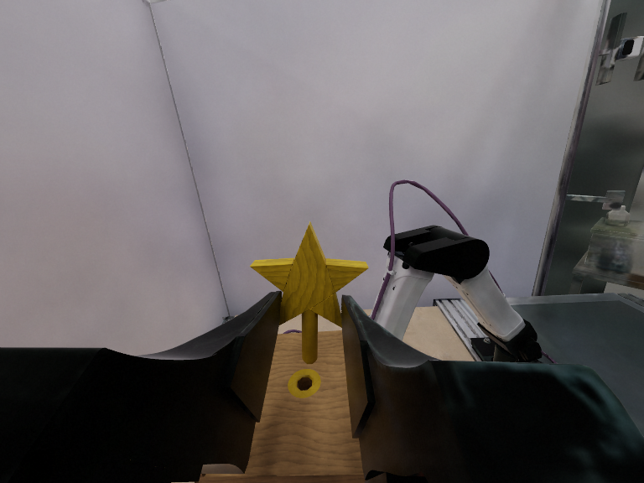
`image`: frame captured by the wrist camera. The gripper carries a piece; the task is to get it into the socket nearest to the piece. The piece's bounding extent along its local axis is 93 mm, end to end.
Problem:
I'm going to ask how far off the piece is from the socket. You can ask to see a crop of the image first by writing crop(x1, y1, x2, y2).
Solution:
crop(250, 320, 360, 430)
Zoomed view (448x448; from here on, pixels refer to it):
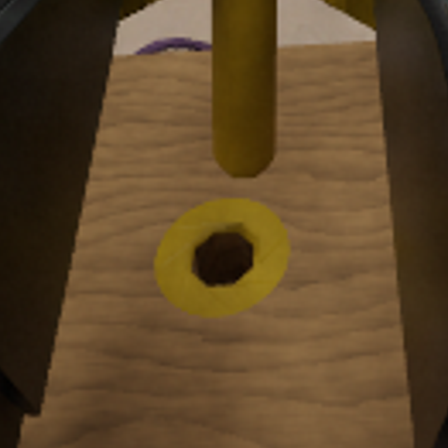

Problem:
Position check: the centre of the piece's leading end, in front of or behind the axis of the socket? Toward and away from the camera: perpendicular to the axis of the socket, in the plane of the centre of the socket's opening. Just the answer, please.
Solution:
In front

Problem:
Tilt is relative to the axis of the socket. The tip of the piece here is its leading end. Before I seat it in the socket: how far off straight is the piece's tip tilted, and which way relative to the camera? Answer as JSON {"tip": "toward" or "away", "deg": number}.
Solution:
{"tip": "toward", "deg": 2}

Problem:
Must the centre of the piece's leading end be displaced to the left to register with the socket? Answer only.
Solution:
Yes
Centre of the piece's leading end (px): [244, 162]
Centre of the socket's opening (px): [222, 253]
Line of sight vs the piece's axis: 49°
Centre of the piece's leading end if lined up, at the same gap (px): [204, 137]
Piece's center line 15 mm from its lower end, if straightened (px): [234, 87]
